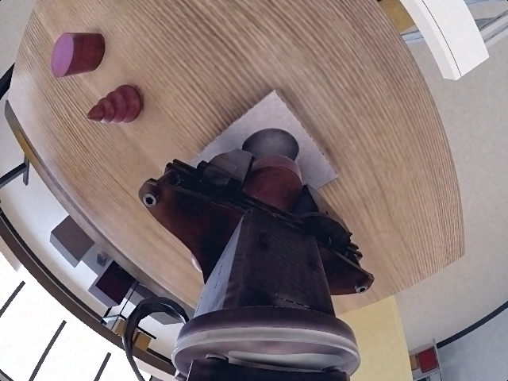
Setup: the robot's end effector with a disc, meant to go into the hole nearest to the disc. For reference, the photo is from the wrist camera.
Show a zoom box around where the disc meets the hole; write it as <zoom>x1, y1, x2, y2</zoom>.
<zoom>170, 90, 330, 250</zoom>
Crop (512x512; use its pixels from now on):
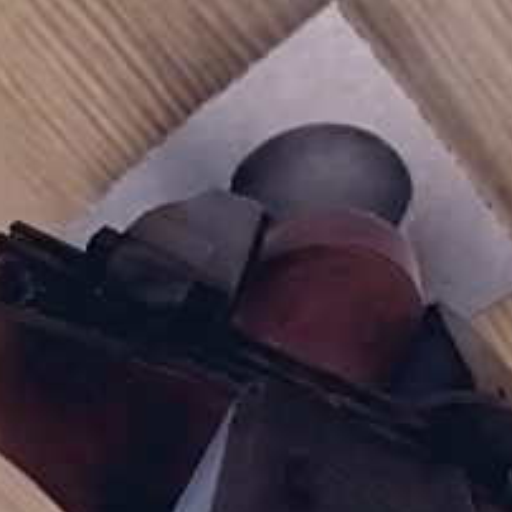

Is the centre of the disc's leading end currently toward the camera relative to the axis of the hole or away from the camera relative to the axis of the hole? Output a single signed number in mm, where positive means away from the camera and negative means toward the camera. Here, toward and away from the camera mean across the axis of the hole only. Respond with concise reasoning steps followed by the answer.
Leading end at (323,289), hole at (313,214)
Gap along the axis ≈ 6.7 mm
Pushed straight in, it lands at (326,275)
Its miss has a component of 56.7 px away from the camera
Scale that way ≈ 4.34 px/mm
Offset = 56.7 / 4.34 = 13.1 mm
Answer: 13.1

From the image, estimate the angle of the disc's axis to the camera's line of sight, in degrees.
28 degrees

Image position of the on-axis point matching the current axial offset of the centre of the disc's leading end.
(310,226)

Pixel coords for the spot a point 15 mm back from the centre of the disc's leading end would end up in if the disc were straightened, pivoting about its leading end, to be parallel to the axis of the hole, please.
(316,327)
